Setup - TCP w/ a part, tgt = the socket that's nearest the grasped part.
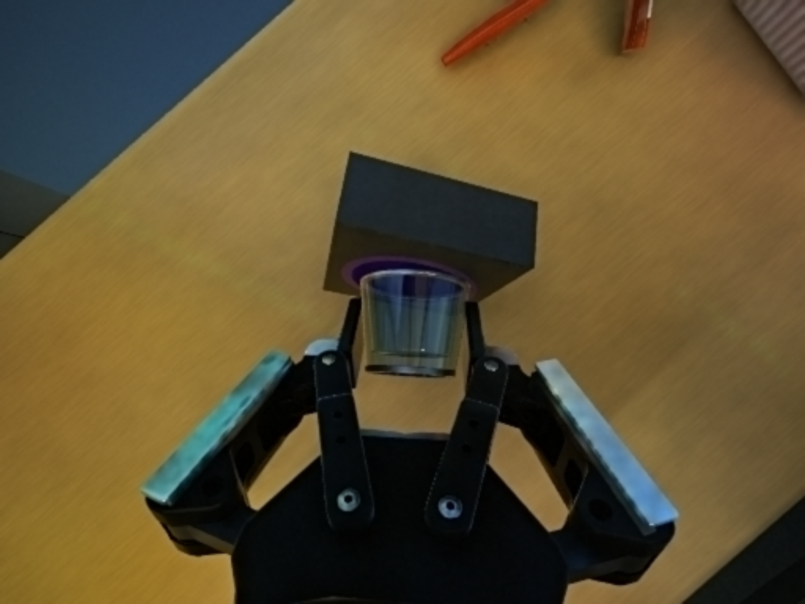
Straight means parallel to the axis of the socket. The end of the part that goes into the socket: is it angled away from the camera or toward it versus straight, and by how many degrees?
Toward the camera, 5°

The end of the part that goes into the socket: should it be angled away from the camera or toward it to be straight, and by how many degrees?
Away from the camera, 5°

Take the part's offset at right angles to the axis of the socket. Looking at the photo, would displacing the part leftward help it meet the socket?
Yes

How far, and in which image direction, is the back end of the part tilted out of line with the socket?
5° to the right

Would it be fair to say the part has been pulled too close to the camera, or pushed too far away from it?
pulled

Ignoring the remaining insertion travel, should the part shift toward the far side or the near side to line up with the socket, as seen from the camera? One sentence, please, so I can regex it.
It should shift toward the far side.
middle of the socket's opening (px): (408, 284)
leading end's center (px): (415, 284)
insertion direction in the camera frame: [0.14, -0.95, 0.29]
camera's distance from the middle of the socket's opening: 19.8 cm
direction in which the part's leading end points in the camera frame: [0.06, -0.98, 0.20]
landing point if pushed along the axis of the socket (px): (416, 278)
